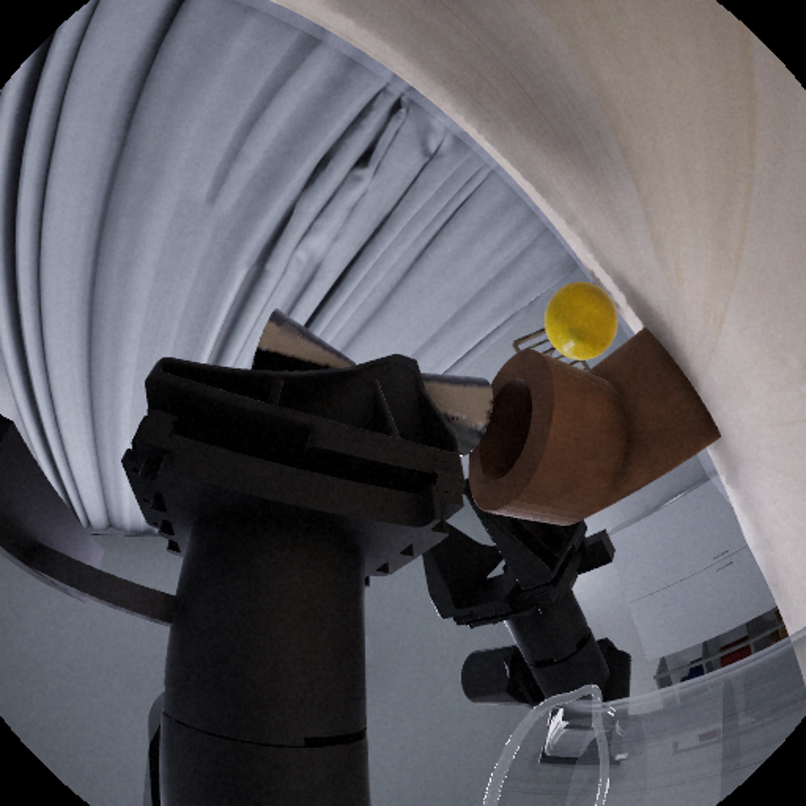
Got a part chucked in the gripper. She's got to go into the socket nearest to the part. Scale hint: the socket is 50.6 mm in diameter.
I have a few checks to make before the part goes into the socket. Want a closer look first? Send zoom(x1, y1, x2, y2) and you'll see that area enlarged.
zoom(140, 70, 580, 510)
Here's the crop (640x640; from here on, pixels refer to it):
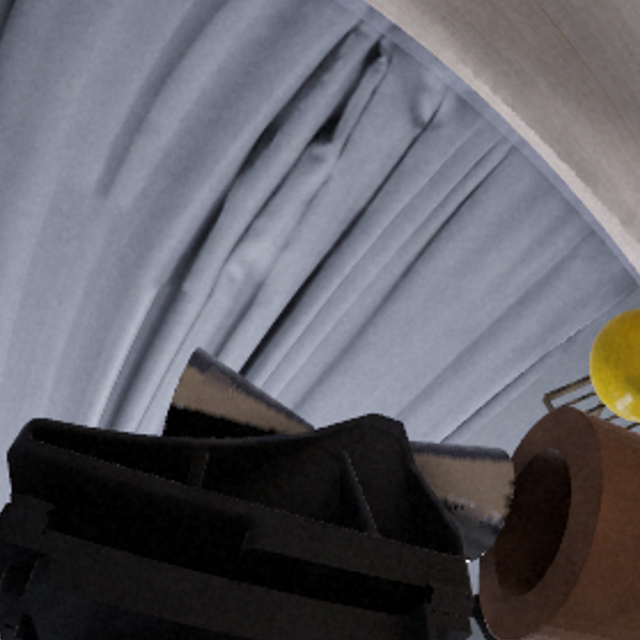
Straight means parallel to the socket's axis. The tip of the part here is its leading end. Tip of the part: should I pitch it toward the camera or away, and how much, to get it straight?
Toward, 9°
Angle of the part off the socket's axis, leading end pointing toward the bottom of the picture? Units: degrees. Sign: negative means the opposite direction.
2
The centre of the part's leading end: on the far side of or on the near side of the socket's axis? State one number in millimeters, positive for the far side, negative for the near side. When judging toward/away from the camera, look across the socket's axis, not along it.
29.2
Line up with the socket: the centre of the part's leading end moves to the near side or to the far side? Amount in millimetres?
29.2 mm to the near side
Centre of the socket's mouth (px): [529, 522]
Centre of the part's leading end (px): [479, 504]
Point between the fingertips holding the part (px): [368, 448]
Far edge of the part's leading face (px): [455, 497]
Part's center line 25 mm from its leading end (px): [421, 484]
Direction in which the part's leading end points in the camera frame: [0.91, 0.31, 0.29]
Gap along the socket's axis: 8.2 mm
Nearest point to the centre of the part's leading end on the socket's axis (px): [507, 515]
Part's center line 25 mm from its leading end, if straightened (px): [417, 486]
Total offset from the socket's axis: 29.2 mm
